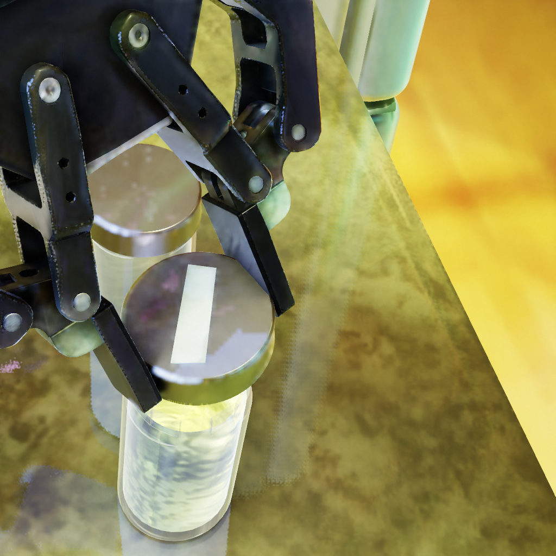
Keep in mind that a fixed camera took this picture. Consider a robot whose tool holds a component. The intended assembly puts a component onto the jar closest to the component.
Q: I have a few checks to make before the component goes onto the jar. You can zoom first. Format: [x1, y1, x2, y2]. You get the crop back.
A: [80, 220, 340, 480]
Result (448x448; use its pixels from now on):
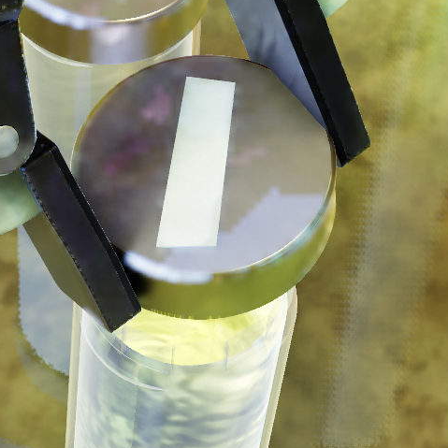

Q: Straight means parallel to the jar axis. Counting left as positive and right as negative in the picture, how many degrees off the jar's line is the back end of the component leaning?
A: 5°

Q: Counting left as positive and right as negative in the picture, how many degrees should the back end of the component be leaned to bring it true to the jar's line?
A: -5°

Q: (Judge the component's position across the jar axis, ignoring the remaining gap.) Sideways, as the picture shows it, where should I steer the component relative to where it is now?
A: Further left

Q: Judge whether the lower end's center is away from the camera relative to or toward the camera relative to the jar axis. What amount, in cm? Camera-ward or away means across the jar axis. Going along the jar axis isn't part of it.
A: Toward, 0.63 cm

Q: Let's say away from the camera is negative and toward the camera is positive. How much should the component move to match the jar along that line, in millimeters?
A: -6.3 mm

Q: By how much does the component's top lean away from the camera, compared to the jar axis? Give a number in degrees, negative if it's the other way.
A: -4

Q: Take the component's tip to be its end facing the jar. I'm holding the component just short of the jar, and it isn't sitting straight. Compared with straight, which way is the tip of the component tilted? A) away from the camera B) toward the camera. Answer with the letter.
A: A
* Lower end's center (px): [204, 203]
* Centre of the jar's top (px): [190, 259]
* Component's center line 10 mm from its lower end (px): [202, 172]
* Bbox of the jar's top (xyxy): [85, 173, 294, 350]
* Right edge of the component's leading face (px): [336, 208]
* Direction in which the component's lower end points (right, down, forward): [-0.02, 0.56, 0.83]
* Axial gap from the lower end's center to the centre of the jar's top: 2.78 cm
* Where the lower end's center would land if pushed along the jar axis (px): [196, 288]
